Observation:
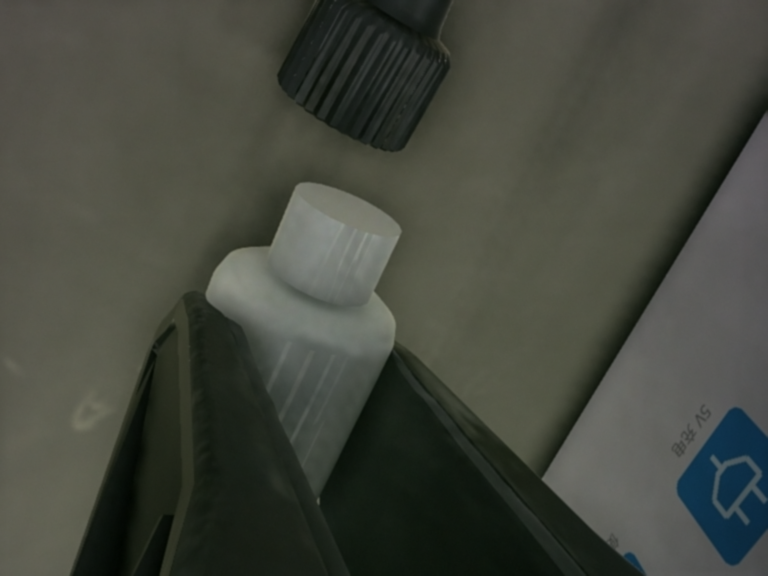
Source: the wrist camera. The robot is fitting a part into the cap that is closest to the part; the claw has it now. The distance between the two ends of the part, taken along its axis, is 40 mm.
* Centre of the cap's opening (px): (340, 114)
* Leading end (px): (349, 209)
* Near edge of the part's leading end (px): (342, 223)
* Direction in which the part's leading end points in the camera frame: [0.41, -0.85, -0.33]
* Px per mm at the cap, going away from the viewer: 2.1

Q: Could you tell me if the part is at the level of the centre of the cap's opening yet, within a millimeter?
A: No
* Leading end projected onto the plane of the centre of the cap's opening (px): (379, 158)

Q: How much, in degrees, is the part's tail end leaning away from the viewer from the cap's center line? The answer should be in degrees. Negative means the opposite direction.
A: -3

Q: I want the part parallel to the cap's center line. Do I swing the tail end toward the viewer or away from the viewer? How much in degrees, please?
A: Away, 3°

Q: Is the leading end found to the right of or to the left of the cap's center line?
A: Right

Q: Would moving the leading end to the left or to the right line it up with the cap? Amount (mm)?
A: Left, 5.8 mm

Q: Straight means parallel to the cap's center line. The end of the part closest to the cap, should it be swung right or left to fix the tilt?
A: It should be swung right.

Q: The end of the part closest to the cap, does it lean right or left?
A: It leans left.

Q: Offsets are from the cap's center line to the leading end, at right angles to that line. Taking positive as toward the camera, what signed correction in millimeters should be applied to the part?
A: -8.1 mm

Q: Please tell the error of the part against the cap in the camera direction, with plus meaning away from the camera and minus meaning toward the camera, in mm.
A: -8.1 mm
